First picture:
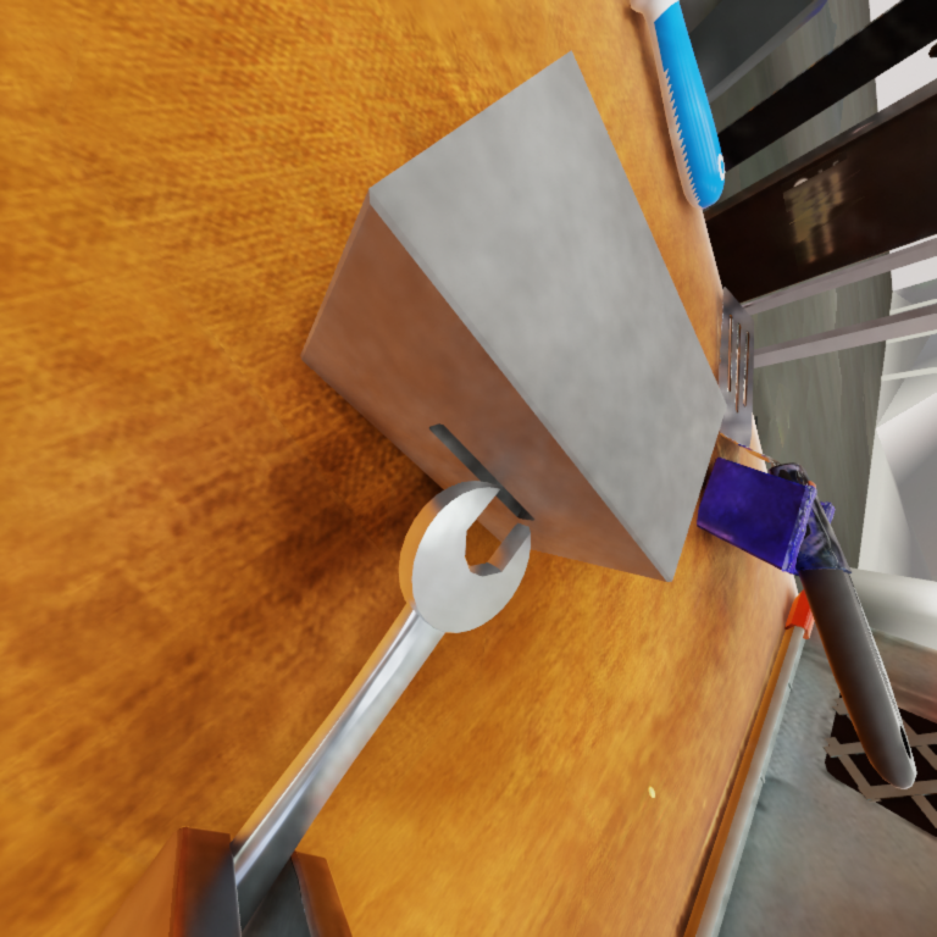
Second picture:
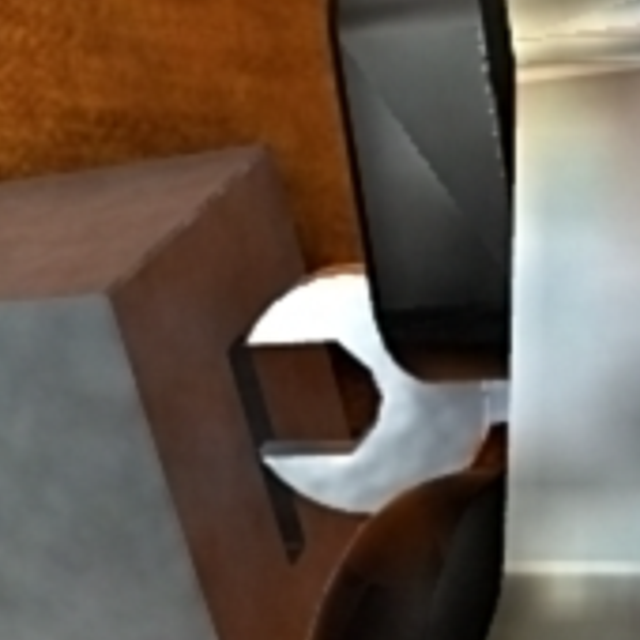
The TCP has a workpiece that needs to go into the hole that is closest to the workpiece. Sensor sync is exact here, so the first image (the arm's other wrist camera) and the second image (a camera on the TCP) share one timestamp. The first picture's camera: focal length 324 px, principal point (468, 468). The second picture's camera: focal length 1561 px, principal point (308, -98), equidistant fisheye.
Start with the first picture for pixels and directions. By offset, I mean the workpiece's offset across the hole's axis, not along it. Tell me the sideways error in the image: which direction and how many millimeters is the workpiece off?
Right, 6.9 mm

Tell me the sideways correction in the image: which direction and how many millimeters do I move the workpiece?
Left, 6.9 mm

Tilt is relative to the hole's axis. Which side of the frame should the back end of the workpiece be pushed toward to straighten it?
Right

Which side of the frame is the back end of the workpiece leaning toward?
Left

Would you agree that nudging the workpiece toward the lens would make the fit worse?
No

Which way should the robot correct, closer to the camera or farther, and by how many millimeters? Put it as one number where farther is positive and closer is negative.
-3.0 mm

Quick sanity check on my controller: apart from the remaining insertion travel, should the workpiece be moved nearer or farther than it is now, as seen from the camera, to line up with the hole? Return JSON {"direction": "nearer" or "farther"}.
{"direction": "nearer"}

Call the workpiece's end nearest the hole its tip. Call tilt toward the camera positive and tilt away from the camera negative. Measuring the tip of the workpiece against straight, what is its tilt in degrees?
+4°

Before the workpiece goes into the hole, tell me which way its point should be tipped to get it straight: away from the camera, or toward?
Away
